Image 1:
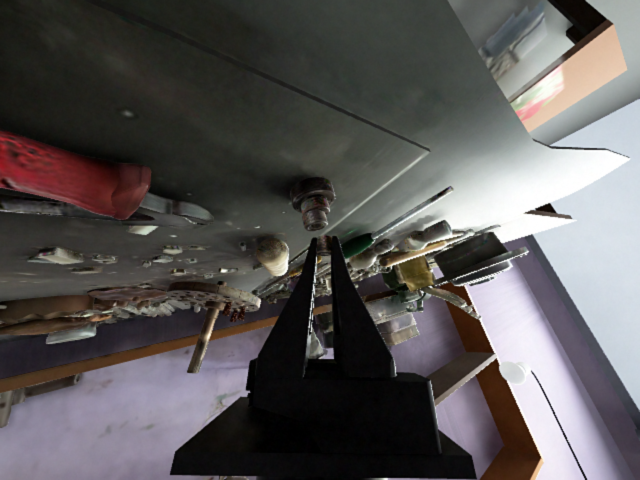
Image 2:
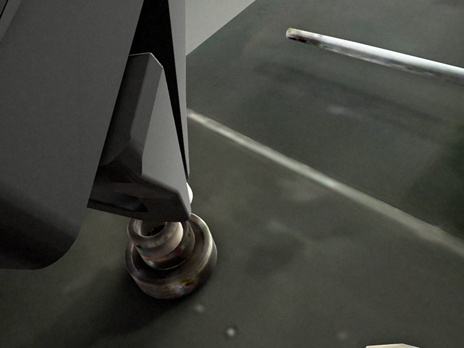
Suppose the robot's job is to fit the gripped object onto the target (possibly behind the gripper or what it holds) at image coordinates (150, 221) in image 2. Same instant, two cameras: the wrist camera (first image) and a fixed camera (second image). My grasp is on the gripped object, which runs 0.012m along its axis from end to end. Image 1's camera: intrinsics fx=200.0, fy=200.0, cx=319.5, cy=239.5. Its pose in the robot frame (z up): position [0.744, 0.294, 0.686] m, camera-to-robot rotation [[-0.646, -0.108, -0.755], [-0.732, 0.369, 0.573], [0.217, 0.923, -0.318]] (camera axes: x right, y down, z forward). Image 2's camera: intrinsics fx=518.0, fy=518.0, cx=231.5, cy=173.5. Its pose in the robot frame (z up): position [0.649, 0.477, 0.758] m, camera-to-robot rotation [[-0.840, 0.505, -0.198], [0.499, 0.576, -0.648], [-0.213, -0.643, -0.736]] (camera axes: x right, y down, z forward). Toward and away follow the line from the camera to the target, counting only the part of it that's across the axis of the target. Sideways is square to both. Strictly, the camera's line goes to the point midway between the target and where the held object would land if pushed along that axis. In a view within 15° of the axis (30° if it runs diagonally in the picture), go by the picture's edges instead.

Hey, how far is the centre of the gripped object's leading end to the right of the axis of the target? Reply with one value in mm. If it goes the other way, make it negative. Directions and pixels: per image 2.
+9.8
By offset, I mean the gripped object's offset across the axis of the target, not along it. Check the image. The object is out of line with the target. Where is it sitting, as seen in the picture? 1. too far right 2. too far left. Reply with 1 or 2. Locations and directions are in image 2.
1
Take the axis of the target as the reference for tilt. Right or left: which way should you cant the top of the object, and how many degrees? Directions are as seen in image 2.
Right, 6.9 degrees
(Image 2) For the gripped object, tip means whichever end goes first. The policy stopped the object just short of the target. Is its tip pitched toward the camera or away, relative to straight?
Its tip is pitched away from the camera.
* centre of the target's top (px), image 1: (316, 226)
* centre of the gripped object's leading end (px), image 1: (324, 237)
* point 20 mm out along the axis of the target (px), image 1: (322, 255)
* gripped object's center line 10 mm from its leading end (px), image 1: (324, 251)
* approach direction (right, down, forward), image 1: [-0.22, -0.92, 0.32]
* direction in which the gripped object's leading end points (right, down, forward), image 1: [0.02, -0.95, 0.30]
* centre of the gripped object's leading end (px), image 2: (175, 199)
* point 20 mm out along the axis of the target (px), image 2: (127, 181)
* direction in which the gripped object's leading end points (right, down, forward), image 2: [0.22, 0.45, 0.87]
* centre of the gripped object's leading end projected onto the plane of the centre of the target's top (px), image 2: (180, 210)
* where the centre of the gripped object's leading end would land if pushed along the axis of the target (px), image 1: (322, 230)
